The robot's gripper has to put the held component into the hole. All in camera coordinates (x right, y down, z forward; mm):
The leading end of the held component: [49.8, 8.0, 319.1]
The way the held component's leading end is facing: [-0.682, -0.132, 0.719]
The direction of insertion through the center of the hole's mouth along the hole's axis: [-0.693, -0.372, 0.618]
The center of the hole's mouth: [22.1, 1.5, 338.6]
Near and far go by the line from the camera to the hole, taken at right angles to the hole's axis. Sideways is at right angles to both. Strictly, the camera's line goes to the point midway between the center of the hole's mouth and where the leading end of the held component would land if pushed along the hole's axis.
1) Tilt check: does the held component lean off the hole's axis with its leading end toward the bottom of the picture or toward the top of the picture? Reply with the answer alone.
Down
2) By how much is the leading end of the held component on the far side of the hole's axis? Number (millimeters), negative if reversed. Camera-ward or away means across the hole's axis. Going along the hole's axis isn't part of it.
2.0
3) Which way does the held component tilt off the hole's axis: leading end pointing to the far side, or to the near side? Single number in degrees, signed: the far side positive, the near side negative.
8.6
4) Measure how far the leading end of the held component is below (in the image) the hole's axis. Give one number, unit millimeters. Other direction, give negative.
-7.3
